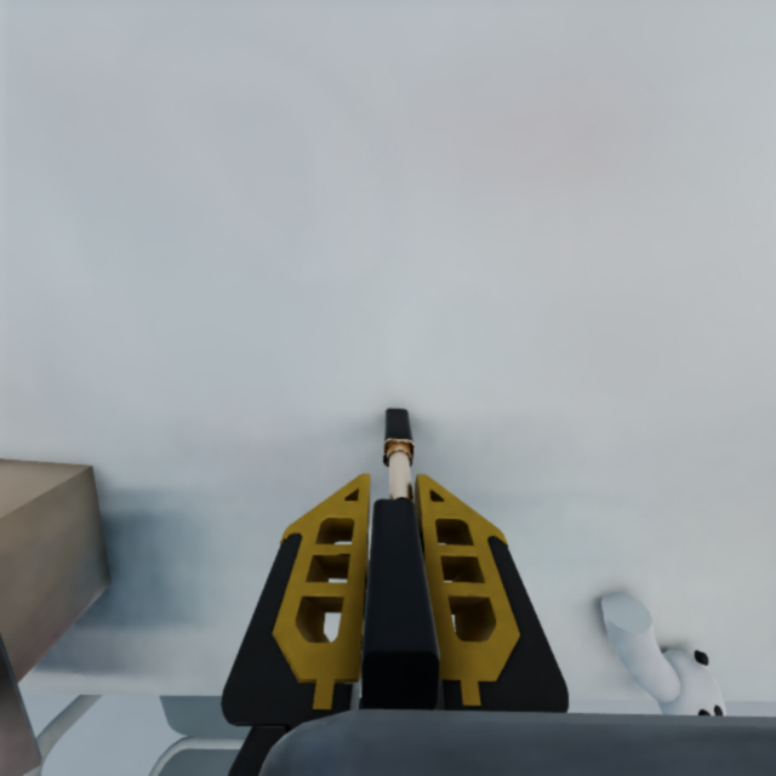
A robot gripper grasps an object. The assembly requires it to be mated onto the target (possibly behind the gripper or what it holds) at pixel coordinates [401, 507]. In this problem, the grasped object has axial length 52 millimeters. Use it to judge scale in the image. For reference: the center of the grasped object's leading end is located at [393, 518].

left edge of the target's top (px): [389, 508]
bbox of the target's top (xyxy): [389, 497, 414, 518]
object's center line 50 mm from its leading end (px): [399, 671]
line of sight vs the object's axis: 33°
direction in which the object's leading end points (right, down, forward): [-0.01, -0.15, 0.99]
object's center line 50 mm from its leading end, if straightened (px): [397, 698]
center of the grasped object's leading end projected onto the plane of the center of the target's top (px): [393, 515]
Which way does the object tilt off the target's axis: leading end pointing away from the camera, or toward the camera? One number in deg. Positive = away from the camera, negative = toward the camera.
8
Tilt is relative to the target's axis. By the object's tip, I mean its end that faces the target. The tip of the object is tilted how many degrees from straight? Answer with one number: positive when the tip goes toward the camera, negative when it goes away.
-8°
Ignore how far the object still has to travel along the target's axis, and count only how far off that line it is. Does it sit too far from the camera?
Yes.
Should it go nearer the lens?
Yes
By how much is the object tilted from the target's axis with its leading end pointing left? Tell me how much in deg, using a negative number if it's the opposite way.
1
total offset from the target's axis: 4.6 mm
